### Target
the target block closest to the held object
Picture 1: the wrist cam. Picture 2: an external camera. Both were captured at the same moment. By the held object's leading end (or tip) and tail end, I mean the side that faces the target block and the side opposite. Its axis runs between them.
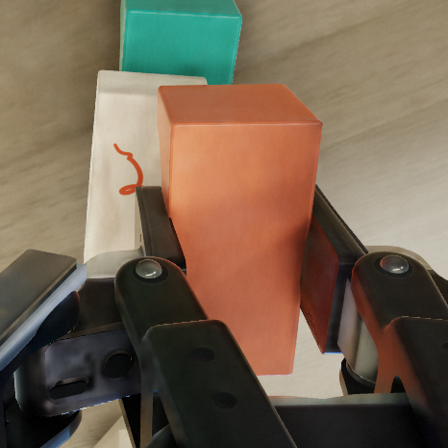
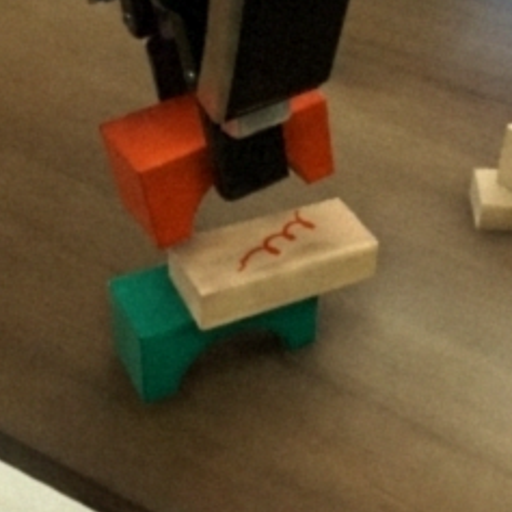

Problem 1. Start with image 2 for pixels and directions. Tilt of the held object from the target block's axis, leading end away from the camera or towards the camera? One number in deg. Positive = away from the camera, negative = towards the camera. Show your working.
Leading end at x=231, y=187
10 mm back along its center line: x=225, y=162
If it were straight, that would be at x=231, y=161
The difference has a component of 1.1 px towards the camera
At about 1.73 px/mm, that's 1.1 / 1.73 = 0.6 mm
Its tail end leans asin(0.6 / 10) = 3° that way, so its leading end points away from the camera
Answer: 3
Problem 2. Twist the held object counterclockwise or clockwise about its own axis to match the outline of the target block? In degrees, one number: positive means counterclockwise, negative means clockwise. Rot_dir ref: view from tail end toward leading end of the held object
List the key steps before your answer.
Across its leading end, its midline runs from x=140, y=226 to x=312, y=153
Matched to the target block, that would run from x=137, y=222 to x=315, y=156
So it's rolled about 5° counterclockwise
Answer: -5
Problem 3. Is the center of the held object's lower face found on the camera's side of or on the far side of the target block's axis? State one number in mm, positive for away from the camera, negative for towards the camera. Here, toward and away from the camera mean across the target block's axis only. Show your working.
Image 2: leading end at x=231, y=187, target block at x=276, y=241
Image 1: leading end at x=214, y=202, target block at x=142, y=199
Let g be the gap along the axis, d the offset away from image 2's camera, and s the offset to the right in image 2
s ≈ -14.5 mm
In image 2 it looks 16.8 mm out along the axis: 0.79 g + 0.61 d + 0.02 s = 16.8
In image 1 it looks 17.5 mm across the axis (right is positive): 0.82 d - 0.57 s = 17.5
Solving: g = 12.9 mm, d = 11.3 mm
Answer: 11.3
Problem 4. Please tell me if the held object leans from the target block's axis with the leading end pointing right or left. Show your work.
Leading end at x=231, y=187
10 mm back along its center line: x=225, y=162
If it were straight, that would be at x=231, y=161
The difference has a component of 5.2 px left
At about 3.32 px/mm, that's 5.2 / 3.32 = 1.6 mm
Its tail end leans asin(1.6 / 10) = 9° that way, so its leading end points right
Answer: Right
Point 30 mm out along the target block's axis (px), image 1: x=149, y=270
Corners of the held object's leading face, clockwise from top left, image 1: x=157, y=84, x=285, y=83, x=264, y=306, x=151, y=308
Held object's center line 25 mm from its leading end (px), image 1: x=233, y=249
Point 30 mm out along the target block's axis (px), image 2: x=279, y=163
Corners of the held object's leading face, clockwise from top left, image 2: x=120, y=202, x=290, y=133, x=335, y=174, x=160, y=252
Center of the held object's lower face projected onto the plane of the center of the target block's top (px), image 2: x=230, y=220
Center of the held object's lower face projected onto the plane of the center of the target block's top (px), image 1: x=207, y=176
